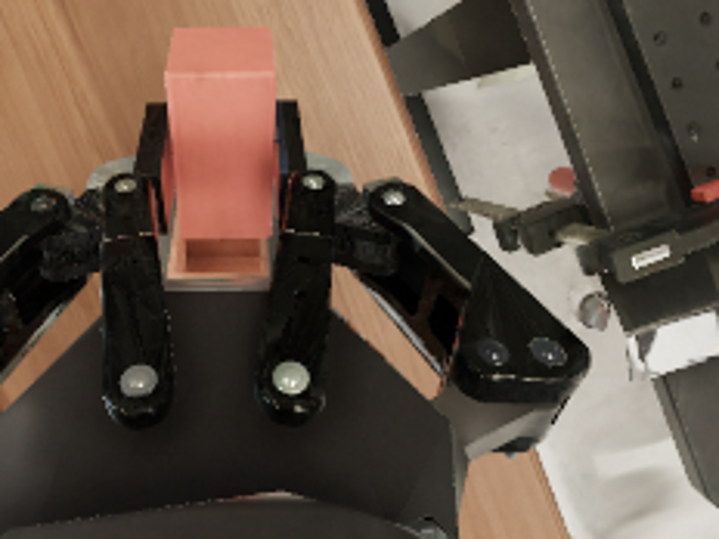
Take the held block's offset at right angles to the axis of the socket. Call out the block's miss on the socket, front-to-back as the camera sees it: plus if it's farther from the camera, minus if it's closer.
-10.7 mm
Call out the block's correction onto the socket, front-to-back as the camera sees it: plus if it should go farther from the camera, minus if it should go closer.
+10.7 mm
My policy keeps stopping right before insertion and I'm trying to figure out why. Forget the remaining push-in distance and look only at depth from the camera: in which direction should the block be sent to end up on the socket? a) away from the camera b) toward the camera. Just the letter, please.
a
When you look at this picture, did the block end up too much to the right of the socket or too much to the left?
right
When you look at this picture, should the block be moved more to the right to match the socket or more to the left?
left
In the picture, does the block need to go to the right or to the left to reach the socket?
It needs to go to the left.
